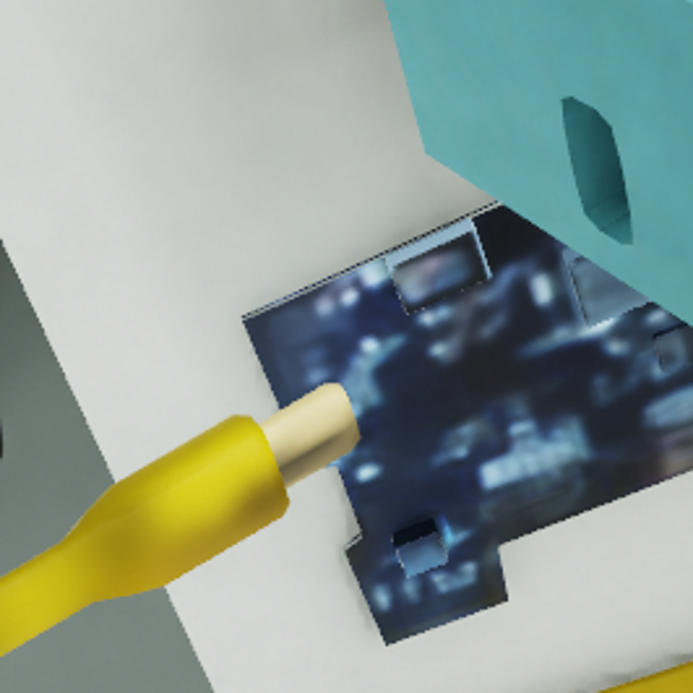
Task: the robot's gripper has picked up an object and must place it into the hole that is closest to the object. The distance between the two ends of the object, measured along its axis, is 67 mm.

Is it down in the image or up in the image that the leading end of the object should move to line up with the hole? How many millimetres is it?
5 mm up
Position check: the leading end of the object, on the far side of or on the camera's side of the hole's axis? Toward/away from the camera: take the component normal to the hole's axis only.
Far side
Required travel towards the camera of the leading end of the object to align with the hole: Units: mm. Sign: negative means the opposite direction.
+5
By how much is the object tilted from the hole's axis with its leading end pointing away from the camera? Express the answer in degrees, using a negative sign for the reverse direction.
-1
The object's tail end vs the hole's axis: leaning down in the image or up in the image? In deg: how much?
1 degree up
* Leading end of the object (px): x=349, y=411
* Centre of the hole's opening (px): x=597, y=172
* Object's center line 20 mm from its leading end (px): x=121, y=546
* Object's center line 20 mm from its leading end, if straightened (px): x=124, y=550
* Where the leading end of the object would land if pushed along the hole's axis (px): x=610, y=250
